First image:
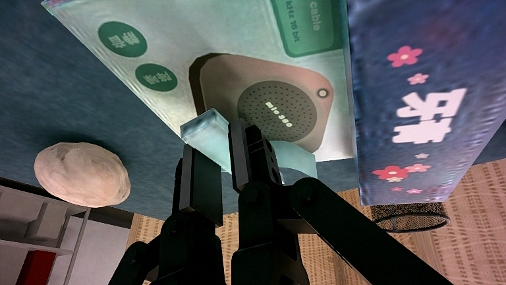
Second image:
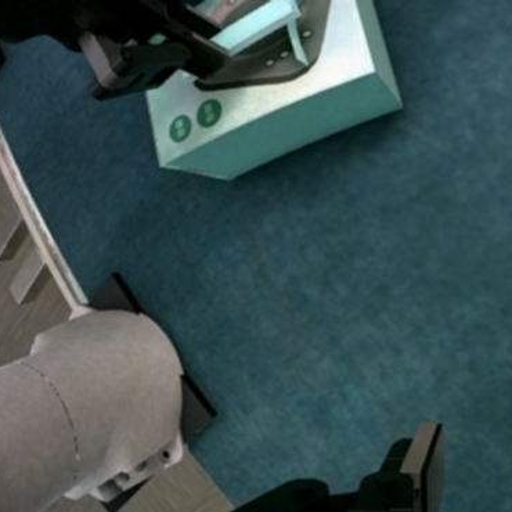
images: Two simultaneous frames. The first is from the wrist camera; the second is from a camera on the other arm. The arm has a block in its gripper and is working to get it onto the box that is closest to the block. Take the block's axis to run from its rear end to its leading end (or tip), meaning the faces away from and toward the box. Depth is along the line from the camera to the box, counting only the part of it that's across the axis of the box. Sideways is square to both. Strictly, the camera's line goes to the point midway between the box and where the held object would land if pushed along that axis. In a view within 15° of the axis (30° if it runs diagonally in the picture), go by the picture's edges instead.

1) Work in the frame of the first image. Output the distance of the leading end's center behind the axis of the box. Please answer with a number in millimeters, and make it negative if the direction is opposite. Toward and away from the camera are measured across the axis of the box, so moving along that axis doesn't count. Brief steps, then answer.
The first image: leading end at [239, 153], box at [248, 106]
The second image: leading end at [240, 39], box at [241, 47]
Let g be the gap along the axis, d the offset away from the first image's camera, and s the offset to the right in the first image
s ≈ -3.6 mm
In the first image it looks 25.5 mm out along the axis: 0.81 g + 0.59 d + 0.01 s = 25.5
In the second image it looks 3.9 mm out along the axis: 0.56 g - 0.69 d + 0.47 s = 3.9
Solving: g = 23.5 mm, d = 11.0 mm
So: +11.0

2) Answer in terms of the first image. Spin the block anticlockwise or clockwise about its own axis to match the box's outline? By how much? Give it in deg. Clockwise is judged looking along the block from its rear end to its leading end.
9° clockwise

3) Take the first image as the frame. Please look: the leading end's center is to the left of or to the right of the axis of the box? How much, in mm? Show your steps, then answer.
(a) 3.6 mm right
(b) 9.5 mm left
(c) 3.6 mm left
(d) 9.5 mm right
Leading end at [239, 153], box at [248, 106]
Gap along the axis ≈ 23.6 mm
Pushed straight on, it lands at [241, 117]
Its miss has a component of 6.4 px to the left
Scale that way ≈ 1.8 px/mm
Offset = 6.4 / 1.8 = 3.6 mm
So: c

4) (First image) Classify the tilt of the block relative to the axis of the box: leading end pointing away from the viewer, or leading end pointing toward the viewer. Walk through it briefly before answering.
Leading end at [239, 153]
10 mm back along its center line: [242, 170]
If it were straight, that would be at [238, 171]
The difference has a component of 0.7 px toward the viewer
At about 0.79 px/mm, that's 0.7 / 0.79 = 0.9 mm
Its rear end leans asin(0.9 / 10) = 5° that way, so its leading end points away from the viewer
So: away
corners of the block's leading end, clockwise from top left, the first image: [178, 125], [213, 107], [282, 173], [256, 183]
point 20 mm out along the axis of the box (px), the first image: [247, 138]
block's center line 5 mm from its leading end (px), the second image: [236, 35]
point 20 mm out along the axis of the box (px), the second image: [228, 38]
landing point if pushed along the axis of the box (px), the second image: [255, 50]

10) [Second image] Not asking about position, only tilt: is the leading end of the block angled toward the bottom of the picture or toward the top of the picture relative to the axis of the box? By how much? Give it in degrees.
7° down

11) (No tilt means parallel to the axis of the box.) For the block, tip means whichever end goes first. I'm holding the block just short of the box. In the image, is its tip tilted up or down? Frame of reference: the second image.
Down
